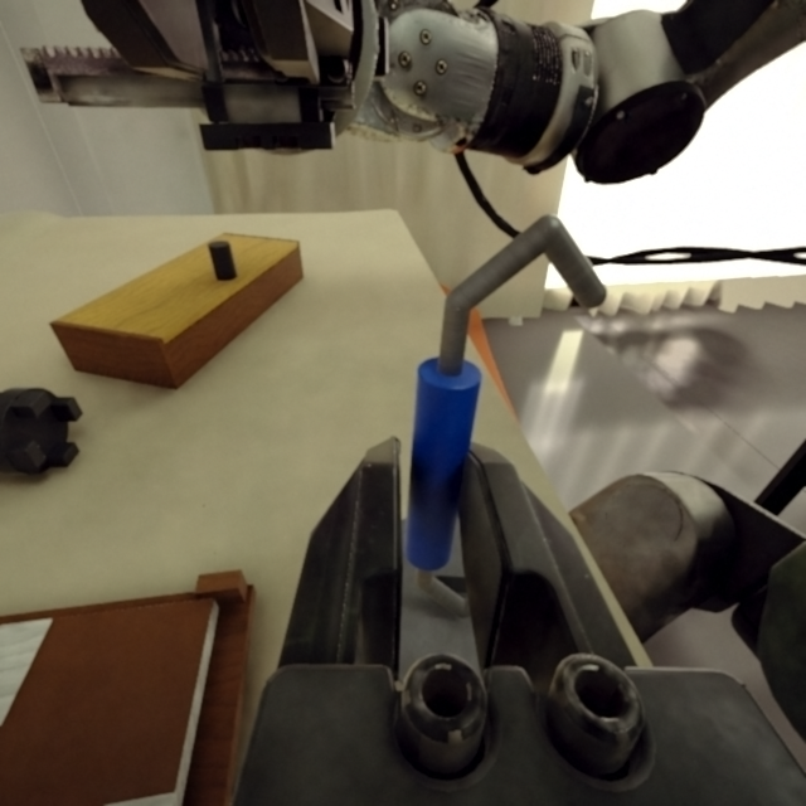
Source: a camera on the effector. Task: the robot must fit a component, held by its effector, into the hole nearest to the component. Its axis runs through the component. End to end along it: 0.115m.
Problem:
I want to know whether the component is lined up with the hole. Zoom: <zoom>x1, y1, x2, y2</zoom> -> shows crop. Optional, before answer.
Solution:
<zoom>340, 420, 670, 750</zoom>
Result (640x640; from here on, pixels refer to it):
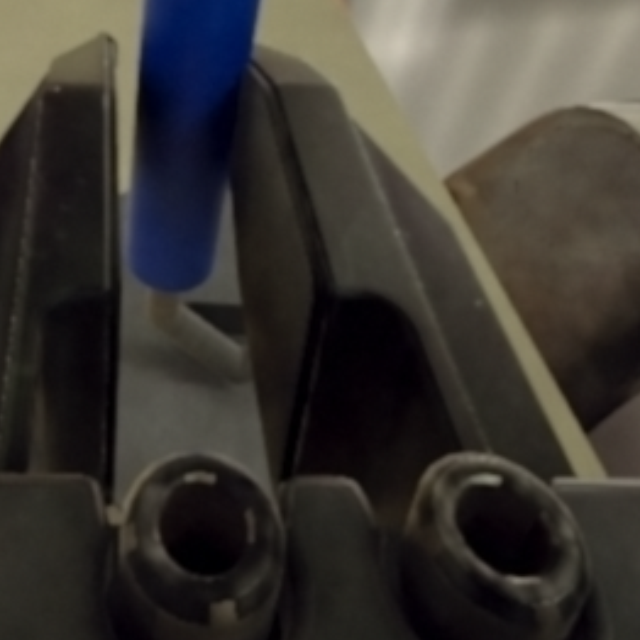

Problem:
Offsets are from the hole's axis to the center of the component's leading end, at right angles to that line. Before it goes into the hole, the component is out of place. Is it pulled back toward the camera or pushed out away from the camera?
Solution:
Pulled back

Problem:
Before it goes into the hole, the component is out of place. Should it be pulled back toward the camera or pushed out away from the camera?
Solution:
Pushed out

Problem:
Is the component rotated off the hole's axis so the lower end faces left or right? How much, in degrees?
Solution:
0°

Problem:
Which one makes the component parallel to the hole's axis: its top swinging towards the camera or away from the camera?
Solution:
towards

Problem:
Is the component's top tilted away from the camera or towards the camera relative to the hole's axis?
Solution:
away
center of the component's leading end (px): [236, 376]
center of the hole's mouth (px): [250, 328]
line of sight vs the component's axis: 31°
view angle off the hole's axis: 29°
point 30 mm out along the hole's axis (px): [273, 226]
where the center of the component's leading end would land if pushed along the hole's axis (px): [234, 385]
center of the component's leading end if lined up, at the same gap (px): [252, 318]
